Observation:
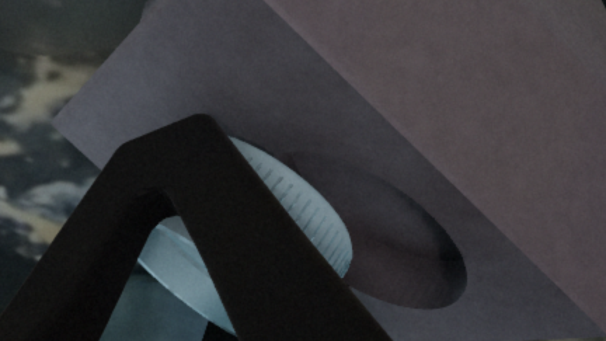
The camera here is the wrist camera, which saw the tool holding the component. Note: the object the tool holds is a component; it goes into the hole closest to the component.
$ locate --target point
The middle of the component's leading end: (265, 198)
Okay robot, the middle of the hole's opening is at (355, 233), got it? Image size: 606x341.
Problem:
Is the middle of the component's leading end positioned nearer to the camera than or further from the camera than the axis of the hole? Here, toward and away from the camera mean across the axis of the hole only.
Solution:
nearer
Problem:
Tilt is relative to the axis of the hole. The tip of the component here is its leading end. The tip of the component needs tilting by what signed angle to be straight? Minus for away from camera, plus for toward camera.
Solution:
-5.4°
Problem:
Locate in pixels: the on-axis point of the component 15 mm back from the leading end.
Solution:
(206, 280)
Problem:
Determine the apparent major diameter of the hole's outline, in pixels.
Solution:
238 px
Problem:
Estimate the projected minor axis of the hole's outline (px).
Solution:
109 px
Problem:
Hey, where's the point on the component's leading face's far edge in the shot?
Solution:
(250, 228)
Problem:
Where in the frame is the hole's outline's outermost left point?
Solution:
(260, 168)
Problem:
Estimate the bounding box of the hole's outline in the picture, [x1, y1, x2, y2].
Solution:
[257, 152, 466, 309]
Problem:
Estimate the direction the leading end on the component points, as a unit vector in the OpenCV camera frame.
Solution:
[0.58, -0.73, 0.37]
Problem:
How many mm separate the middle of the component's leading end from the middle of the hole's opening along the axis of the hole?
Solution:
4.1 mm
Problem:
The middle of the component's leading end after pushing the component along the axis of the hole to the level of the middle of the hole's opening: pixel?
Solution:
(279, 178)
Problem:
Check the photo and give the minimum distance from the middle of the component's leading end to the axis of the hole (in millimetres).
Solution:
13.7 mm
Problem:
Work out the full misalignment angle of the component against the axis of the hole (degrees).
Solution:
5.4 degrees
